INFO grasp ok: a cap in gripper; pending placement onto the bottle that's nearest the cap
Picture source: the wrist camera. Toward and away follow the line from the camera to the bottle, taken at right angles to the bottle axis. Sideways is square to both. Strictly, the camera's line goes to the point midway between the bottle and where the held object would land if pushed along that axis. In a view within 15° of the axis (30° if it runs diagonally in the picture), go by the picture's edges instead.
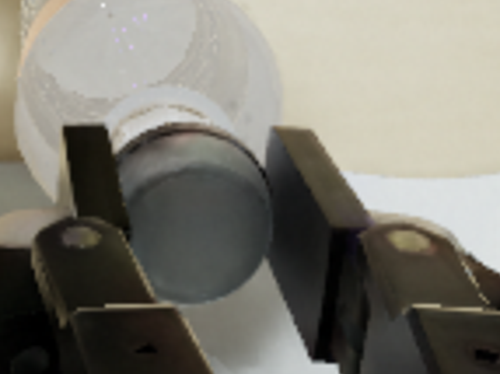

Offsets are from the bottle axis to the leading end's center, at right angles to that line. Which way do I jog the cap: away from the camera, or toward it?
away

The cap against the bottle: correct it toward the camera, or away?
away

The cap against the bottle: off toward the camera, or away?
toward the camera

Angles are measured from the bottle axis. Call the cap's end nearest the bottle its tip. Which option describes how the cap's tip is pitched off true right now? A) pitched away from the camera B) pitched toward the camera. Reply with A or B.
B
